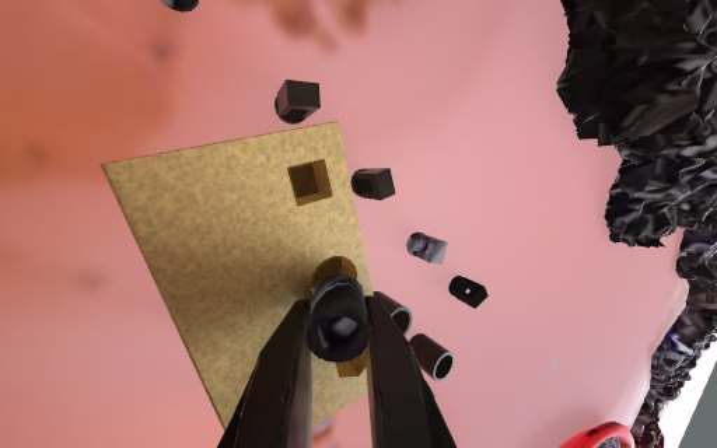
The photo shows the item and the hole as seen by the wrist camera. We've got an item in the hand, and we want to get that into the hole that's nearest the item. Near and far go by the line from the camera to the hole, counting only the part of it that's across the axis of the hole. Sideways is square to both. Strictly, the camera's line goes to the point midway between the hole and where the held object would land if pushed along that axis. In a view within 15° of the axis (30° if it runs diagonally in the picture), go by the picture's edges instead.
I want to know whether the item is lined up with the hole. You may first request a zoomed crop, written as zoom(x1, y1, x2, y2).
zoom(270, 200, 420, 350)
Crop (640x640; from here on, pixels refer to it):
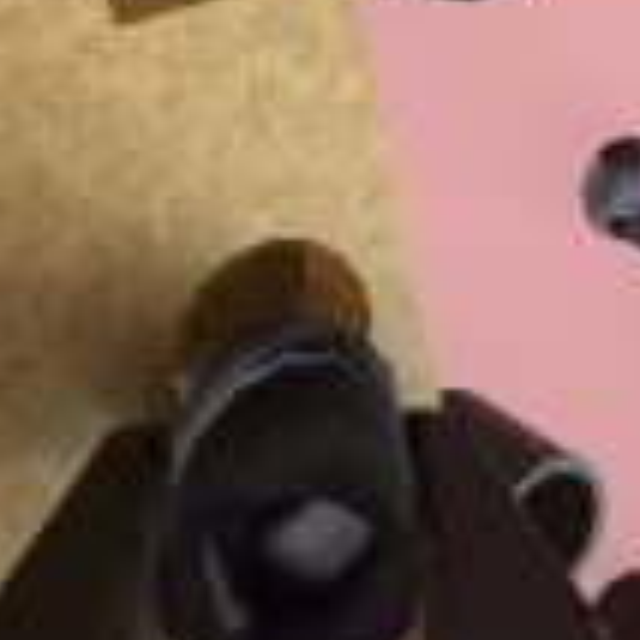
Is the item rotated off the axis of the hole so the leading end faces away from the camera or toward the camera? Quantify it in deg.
away, 10°
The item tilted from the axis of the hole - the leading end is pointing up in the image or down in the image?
up
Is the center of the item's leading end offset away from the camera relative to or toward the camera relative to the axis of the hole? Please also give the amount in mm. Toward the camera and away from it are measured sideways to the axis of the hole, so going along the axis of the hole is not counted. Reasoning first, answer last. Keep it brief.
Leading end at [293, 386], hole at [276, 341]
Gap along the axis ≈ 2.7 mm
Pushed straight in, it lands at [279, 371]
Its miss has a component of 22.1 px away from the camera
Scale that way ≈ 11.83 px/mm
Offset = 22.1 / 11.83 = 1.9 mm
Answer: away, 1.9 mm
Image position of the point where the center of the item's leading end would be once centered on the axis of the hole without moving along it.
[291, 355]
